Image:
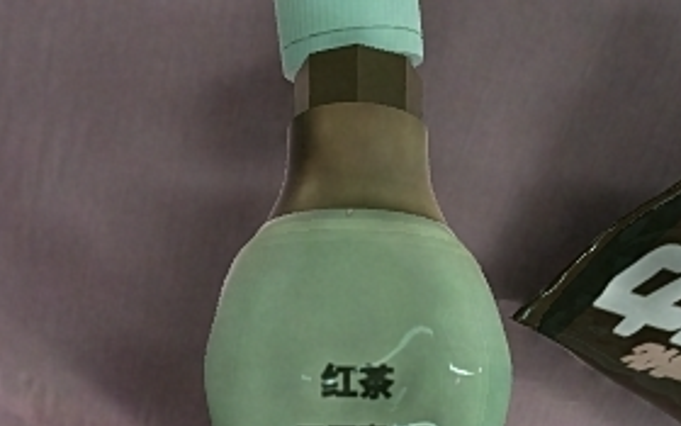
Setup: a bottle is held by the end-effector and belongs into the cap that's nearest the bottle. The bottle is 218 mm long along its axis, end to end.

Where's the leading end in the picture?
(358, 78)
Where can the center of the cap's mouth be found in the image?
(353, 69)
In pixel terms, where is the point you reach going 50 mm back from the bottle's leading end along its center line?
(356, 331)
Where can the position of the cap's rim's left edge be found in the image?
(293, 76)
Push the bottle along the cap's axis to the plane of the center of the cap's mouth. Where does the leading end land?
(355, 51)
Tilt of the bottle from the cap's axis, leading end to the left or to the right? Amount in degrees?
Right, 7°
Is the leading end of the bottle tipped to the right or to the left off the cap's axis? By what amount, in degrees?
Right, 7°
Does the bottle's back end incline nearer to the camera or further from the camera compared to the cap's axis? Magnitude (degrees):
Nearer, 16°
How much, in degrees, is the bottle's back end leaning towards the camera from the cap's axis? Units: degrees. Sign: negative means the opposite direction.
+16
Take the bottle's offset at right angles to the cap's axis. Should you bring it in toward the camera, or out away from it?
Out away from it
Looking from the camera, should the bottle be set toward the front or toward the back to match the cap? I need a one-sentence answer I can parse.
It should be set toward the back.
